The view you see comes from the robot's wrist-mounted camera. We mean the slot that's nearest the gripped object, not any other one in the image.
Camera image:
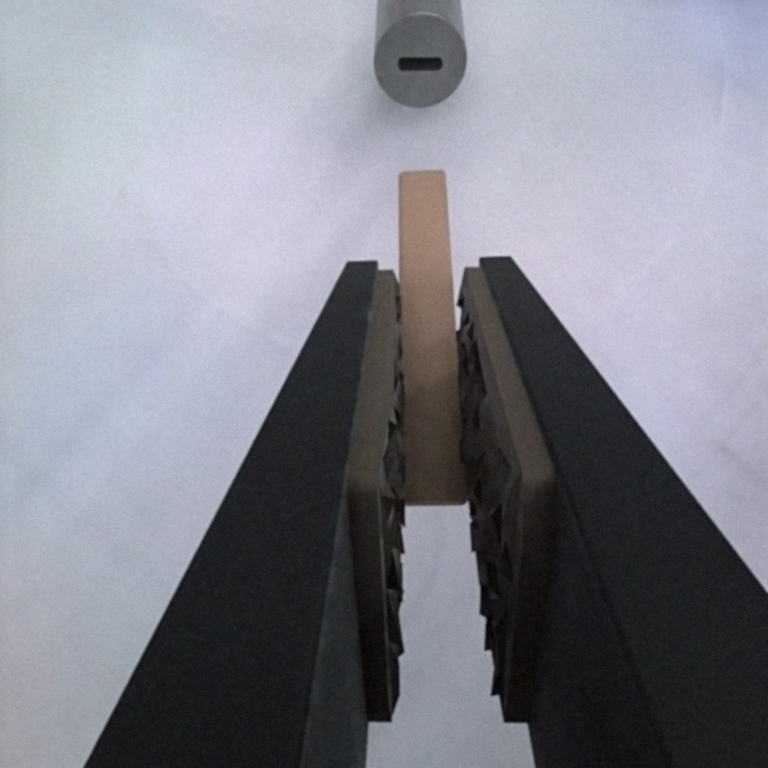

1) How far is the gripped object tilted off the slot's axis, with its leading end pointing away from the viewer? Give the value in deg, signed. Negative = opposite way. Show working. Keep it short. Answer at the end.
If it were straight, the gripped object would be seen about 35° from end-on
It's seen about 38° from end-on
Its rear end leans 38 - 35 = 3° away from the viewer, so its leading end points toward the viewer
Answer: -3
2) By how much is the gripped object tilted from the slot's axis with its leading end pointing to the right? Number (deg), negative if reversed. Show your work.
Leading end at [421, 173]
50 mm back along its center line: [430, 411]
If it were straight, that would be at [427, 401]
The difference has a component of 2.6 px to the right
At about 7.45 px/mm, that's 2.6 / 7.45 = 0.3 mm
Its rear end leans asin(0.3 / 50) = 0° that way
Answer: 0
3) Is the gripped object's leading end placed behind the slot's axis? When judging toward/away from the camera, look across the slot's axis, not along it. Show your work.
Leading end at [421, 173], slot at [420, 64]
Gap along the axis ≈ 29.5 mm
Pushed straight in, it lands at [419, 87]
Its miss has a component of 23.6 px away from the viewer
Scale that way ≈ 4.83 px/mm
Offset = 23.6 / 4.83 = 4.9 mm
Answer: yes
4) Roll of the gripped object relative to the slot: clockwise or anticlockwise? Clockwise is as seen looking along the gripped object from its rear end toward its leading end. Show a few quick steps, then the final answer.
Across its leading end, its midline runs from [398, 174] to [445, 172]
Matched to the slot, that would run from [398, 173] to [445, 172]
So it's rolled about 2° anticlockwise
Answer: anticlockwise
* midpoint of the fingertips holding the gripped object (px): [429, 353]
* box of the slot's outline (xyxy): [397, 57, 442, 70]
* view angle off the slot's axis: 26°
